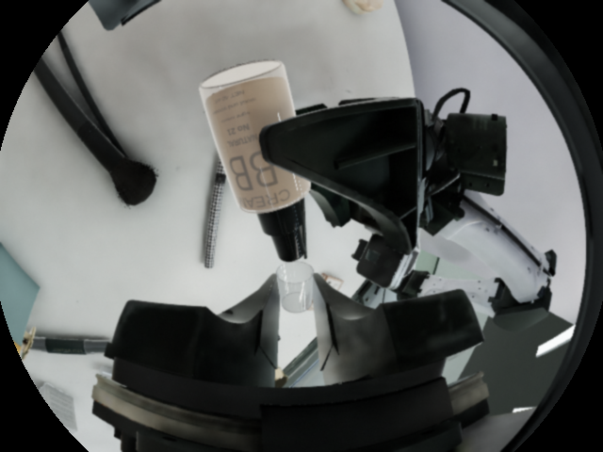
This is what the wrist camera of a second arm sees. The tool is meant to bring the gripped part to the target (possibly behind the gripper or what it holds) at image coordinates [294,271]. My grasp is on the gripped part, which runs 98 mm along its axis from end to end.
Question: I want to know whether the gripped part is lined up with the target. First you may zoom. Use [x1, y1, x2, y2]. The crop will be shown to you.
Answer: [180, 160, 340, 320]
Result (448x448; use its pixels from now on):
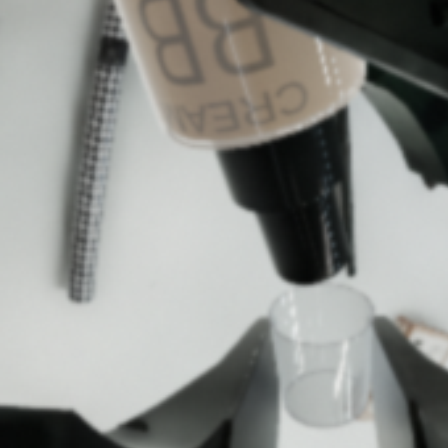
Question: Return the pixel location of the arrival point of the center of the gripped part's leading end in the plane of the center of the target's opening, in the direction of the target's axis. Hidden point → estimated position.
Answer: [315, 304]
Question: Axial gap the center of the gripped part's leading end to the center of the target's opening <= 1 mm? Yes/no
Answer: no
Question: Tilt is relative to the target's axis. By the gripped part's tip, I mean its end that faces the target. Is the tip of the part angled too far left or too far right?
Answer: Too far right
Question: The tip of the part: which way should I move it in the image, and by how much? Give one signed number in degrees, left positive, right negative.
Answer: 11.1°
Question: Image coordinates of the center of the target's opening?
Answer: [321, 311]
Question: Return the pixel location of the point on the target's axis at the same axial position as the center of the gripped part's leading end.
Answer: [319, 268]
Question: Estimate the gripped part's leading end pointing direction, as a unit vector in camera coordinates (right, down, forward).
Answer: [0.21, 0.82, 0.53]
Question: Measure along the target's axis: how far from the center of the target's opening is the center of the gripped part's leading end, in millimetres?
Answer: 11 mm
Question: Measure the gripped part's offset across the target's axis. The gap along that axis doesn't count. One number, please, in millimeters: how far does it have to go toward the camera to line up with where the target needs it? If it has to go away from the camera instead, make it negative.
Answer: +3 mm
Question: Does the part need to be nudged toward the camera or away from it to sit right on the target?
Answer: Toward it
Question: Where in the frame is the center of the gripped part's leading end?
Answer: [313, 261]
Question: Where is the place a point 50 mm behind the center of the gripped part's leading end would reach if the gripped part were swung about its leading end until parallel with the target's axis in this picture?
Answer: [301, 16]
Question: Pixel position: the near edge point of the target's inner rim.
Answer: [323, 343]
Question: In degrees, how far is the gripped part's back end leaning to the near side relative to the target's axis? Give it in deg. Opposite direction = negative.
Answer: 7.7
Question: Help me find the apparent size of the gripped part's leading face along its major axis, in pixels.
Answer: 78 px
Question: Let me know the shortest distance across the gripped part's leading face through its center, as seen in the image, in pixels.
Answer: 48 px
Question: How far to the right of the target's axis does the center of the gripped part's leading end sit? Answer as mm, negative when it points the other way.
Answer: -1
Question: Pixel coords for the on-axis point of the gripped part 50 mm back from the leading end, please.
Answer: [244, 32]
